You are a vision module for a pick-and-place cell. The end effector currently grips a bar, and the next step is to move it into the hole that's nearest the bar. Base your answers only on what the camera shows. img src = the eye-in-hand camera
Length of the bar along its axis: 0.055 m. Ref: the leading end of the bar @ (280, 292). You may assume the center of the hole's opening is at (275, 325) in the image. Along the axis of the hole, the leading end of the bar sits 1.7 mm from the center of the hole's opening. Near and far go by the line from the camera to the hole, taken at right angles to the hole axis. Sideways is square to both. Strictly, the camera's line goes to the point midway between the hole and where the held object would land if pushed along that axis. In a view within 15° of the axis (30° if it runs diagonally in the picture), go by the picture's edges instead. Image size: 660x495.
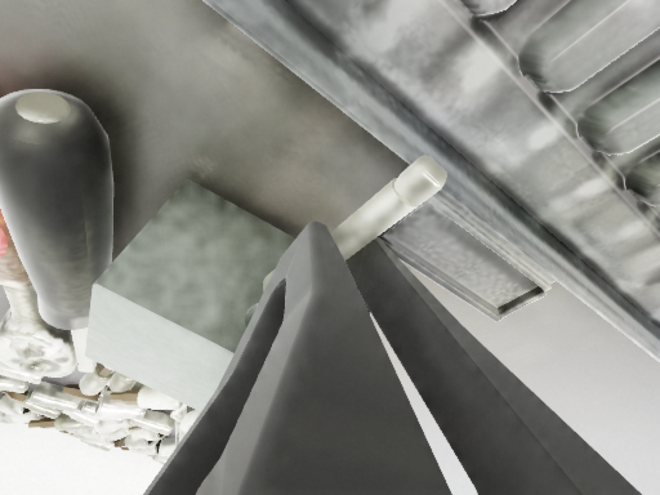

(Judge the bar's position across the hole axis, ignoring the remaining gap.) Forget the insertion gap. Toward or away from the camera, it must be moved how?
Toward the camera
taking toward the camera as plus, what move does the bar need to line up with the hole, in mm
+7.9 mm
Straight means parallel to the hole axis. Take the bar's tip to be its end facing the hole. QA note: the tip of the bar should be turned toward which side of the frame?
Right
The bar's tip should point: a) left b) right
b
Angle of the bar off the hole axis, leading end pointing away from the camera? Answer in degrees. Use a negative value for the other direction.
2
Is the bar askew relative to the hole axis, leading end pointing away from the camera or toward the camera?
away
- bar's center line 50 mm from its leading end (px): (408, 185)
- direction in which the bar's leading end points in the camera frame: [-0.54, 0.46, 0.70]
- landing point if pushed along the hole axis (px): (277, 296)
